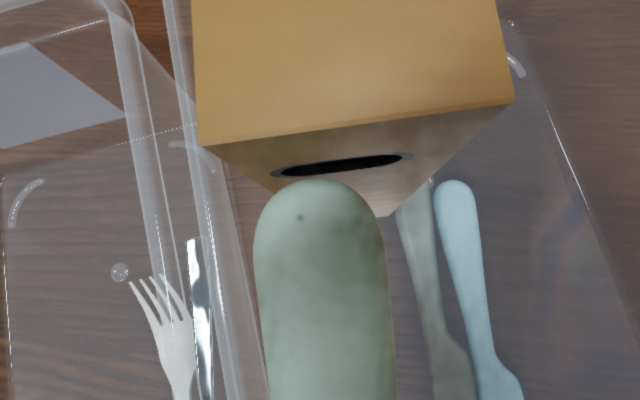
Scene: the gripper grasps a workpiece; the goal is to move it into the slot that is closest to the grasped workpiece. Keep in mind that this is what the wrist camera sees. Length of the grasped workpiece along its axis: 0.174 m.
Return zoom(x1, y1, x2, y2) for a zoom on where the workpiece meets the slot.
zoom(180, 70, 480, 370)
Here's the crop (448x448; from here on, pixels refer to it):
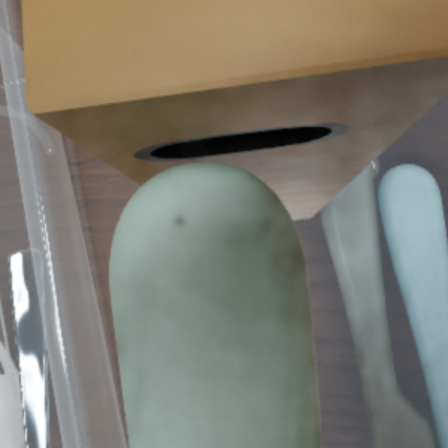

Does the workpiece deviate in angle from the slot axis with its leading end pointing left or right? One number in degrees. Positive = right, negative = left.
0

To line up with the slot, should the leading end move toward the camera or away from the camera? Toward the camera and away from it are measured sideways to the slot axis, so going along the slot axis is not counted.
away

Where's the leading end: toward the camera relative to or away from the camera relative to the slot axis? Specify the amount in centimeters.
toward, 0.46 cm

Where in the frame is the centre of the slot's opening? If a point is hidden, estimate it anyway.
[240, 143]

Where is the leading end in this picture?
[193, 163]

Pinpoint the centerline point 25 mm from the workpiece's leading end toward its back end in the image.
[217, 385]

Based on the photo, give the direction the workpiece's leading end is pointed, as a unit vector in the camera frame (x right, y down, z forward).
[-0.11, -0.98, 0.16]

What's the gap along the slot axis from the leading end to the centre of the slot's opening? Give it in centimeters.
0.30 cm

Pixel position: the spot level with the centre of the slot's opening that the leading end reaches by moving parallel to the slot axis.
[190, 139]

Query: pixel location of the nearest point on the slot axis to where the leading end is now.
[242, 166]

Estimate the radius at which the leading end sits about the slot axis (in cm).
0.75 cm
